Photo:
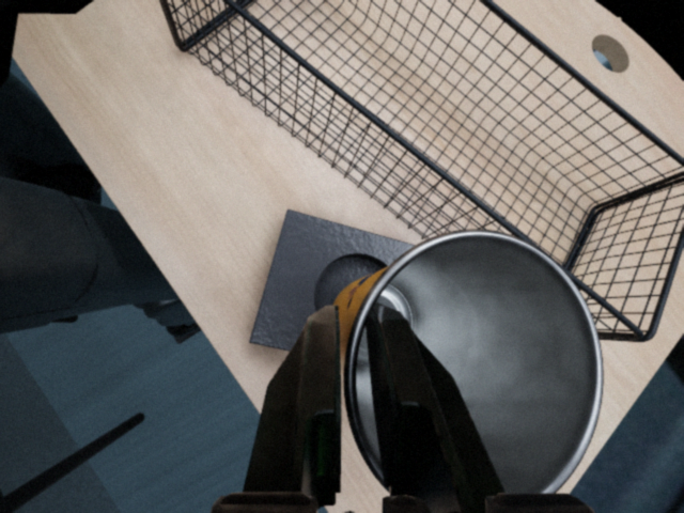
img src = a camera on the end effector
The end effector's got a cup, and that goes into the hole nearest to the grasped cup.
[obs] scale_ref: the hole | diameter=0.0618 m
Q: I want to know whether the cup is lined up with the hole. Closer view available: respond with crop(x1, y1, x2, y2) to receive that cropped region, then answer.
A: crop(240, 150, 500, 410)
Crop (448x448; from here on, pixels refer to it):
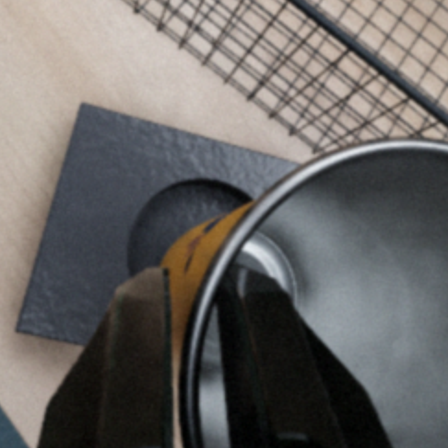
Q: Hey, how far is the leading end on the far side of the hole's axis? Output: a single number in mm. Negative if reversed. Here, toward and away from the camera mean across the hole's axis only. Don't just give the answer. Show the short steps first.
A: Leading end at (228, 296), hole at (205, 255)
Gap along the axis ≈ 4.0 mm
Pushed straight in, it lands at (225, 296)
Its miss has a component of 11.0 px farther from the camera
Scale that way ≈ 2.47 px/mm
Offset = 11.0 / 2.47 = 4.5 mm
Final answer: 4.5
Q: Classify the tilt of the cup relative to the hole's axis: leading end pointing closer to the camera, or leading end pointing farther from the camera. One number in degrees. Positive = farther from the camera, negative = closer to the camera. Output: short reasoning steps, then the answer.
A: Leading end at (228, 296)
50 mm back along its center line: (280, 319)
If it were straight, that would be at (280, 294)
The difference has a component of 4.6 px closer to the camera
At about 3.25 px/mm, that's 4.6 / 3.25 = 1.4 mm
Its back end leans asin(1.4 / 50) = 2° that way, so its leading end points farther from the camera
Final answer: 2
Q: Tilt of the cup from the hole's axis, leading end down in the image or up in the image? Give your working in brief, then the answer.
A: Leading end at (228, 296)
50 mm back along its center line: (280, 319)
If it were straight, that would be at (280, 294)
The difference has a component of 24.6 px down in the image
At about 3.58 px/mm, that's 24.6 / 3.58 = 6.9 mm
Its back end leans asin(6.9 / 50) = 8° that way, so its leading end points up in the image
Final answer: up
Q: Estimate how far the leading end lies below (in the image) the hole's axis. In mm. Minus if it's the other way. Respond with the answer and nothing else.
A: 17.0
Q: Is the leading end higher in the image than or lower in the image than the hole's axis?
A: lower
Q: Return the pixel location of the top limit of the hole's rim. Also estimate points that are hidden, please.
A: (191, 179)
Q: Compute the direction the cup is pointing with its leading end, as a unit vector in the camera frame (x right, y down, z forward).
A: [-0.20, 0.08, 0.98]
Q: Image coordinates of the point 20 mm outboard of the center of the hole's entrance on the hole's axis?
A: (220, 250)
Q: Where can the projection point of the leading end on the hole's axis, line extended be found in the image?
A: (208, 254)
